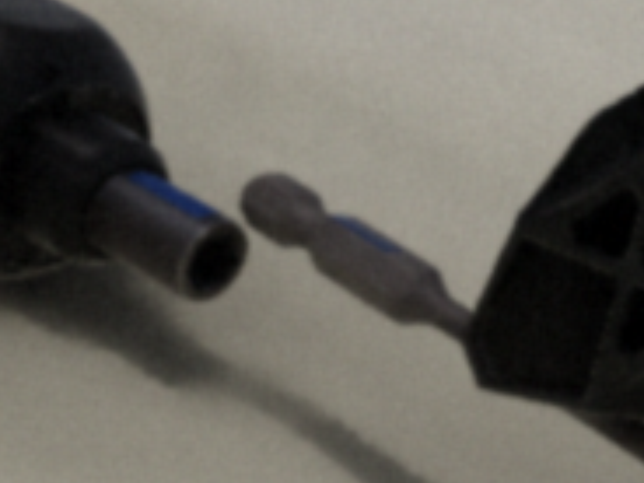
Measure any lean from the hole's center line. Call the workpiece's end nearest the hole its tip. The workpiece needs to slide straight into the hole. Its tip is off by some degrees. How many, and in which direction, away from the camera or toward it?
5.5 degrees, away from the camera.
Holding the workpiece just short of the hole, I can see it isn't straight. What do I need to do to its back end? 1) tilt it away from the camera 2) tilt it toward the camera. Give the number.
1
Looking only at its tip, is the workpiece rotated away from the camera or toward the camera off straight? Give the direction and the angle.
Away from the camera, 5.5°
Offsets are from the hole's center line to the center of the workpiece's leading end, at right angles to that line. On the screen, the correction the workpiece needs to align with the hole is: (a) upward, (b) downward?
(b) downward
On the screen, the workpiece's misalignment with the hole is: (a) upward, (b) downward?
(a) upward
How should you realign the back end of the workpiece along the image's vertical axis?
Tilt it up
